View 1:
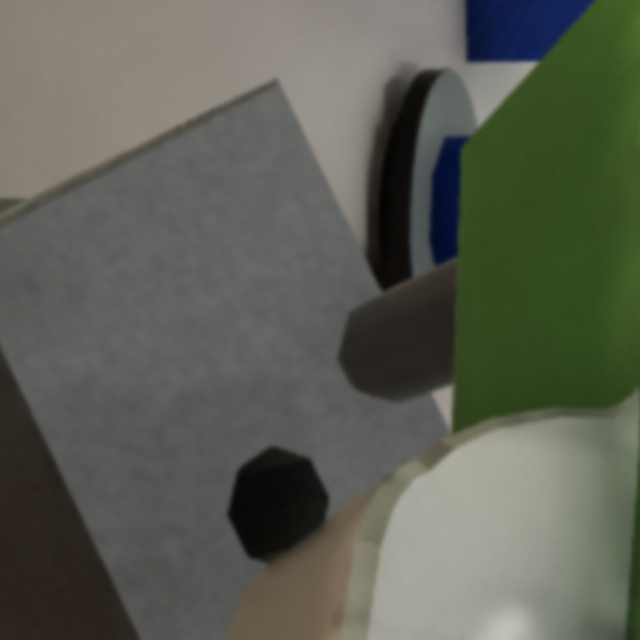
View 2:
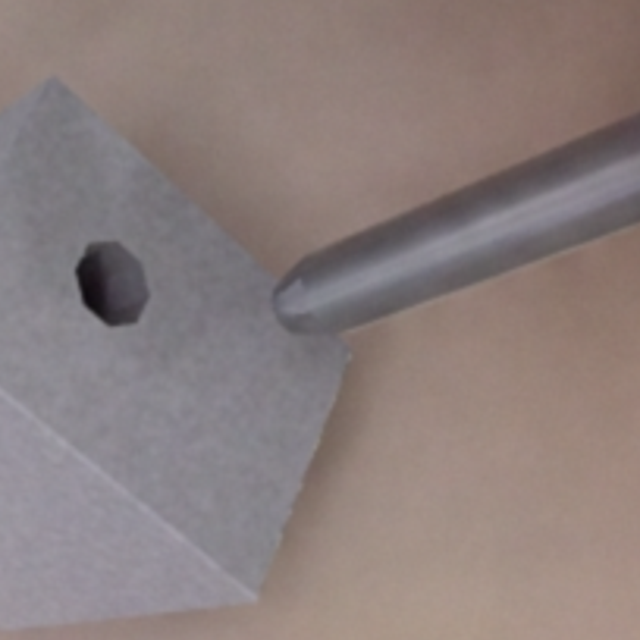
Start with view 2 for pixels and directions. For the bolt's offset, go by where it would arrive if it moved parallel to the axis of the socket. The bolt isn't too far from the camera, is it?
Yes, it is.
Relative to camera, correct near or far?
Near
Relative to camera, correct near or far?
Near
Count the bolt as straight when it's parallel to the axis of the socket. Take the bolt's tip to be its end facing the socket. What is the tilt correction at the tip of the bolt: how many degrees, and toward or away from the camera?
10.8° away from the camera
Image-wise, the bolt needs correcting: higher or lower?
Higher
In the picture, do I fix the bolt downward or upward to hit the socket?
Fix it upward in the picture.
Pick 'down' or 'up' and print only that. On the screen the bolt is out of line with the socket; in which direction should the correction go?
up
